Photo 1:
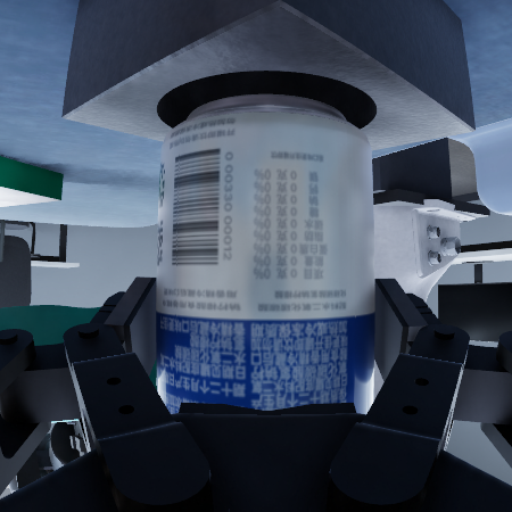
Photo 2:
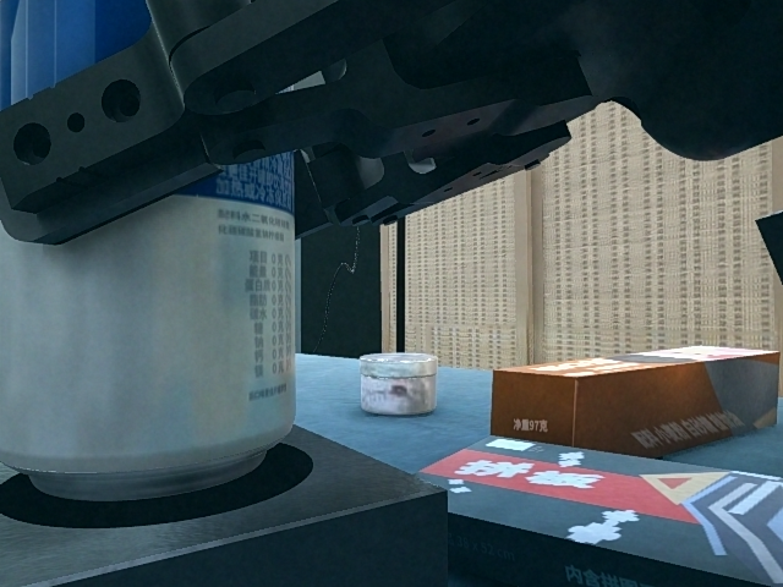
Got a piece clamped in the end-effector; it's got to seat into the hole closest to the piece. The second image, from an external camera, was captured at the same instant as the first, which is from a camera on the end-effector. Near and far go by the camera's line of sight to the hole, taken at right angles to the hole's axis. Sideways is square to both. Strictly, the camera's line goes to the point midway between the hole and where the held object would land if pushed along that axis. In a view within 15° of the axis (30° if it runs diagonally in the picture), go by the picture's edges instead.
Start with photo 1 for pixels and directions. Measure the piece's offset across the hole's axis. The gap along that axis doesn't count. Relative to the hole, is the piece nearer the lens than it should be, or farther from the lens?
Farther
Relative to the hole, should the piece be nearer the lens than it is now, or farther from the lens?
Nearer
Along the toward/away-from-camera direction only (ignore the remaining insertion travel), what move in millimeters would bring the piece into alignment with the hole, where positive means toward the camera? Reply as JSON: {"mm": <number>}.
{"mm": 2.7}
